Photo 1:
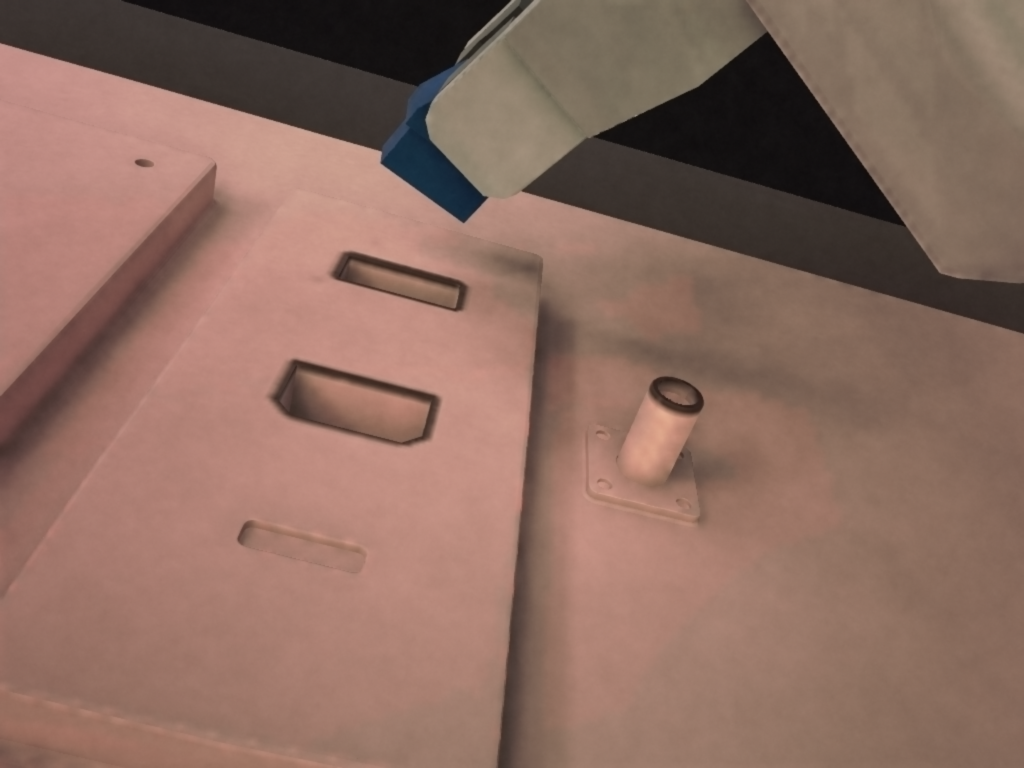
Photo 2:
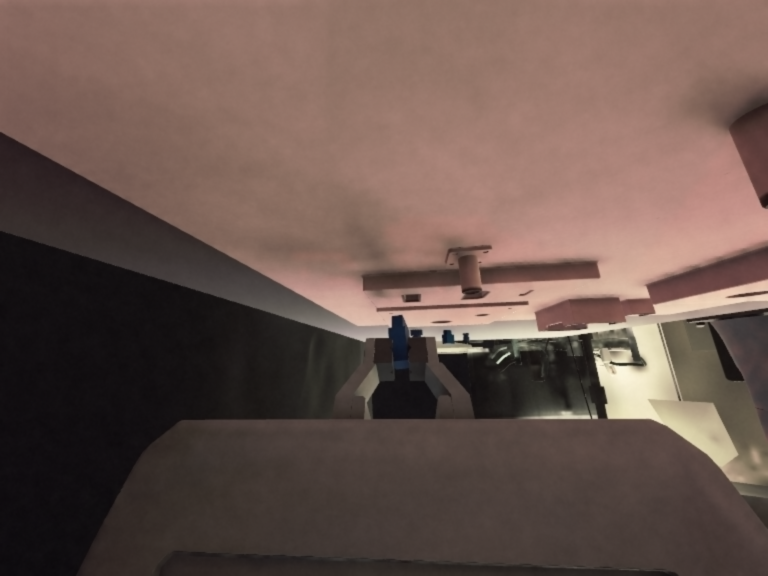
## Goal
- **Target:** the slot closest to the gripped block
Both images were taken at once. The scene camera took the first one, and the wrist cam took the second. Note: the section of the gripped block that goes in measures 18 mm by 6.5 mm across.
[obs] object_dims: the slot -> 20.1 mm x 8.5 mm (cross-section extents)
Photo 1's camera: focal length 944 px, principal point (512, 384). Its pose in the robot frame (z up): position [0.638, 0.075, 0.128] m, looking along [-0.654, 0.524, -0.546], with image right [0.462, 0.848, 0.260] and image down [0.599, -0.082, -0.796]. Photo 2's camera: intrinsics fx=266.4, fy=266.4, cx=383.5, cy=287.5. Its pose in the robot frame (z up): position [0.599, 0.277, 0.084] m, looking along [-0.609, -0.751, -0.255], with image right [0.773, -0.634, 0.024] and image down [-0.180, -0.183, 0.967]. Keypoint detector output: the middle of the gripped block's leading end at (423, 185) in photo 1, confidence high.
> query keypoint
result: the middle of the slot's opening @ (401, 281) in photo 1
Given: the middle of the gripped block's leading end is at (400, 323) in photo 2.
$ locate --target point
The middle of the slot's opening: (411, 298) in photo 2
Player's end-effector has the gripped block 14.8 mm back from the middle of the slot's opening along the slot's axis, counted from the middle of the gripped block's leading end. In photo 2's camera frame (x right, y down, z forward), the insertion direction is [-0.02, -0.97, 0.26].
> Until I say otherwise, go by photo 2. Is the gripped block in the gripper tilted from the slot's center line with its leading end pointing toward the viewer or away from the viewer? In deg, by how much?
26° away

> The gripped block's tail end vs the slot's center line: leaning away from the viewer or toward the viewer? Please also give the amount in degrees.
26° toward

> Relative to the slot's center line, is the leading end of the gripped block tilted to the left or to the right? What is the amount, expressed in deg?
0°

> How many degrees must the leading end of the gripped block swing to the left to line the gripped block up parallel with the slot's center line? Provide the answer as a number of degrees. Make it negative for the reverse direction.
0

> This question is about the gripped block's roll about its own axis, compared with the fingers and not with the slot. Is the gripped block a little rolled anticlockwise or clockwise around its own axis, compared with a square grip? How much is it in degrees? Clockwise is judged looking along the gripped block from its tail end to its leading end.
12° anticlockwise

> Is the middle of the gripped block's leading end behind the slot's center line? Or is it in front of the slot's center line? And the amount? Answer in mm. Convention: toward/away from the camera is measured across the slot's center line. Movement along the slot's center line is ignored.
0.6 mm behind

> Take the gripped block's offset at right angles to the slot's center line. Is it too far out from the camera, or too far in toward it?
Too far out from the camera, 0.6 mm.

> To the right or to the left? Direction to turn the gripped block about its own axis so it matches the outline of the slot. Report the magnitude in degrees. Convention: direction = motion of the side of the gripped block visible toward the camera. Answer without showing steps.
10° right

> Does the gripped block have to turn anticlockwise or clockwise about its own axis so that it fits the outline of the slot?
clockwise
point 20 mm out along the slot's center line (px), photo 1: (426, 173)
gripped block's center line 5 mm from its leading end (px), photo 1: (442, 164)
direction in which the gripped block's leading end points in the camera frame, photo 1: [-0.66, 0.59, 0.46]
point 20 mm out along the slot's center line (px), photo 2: (413, 332)
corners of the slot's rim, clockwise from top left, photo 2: (403, 295), (419, 294), (418, 301), (405, 302)
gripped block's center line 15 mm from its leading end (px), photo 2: (401, 346)
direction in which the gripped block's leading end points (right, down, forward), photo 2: [0.02, -0.75, 0.66]
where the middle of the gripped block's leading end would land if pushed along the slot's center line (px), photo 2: (399, 299)
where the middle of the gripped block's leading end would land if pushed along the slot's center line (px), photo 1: (406, 261)
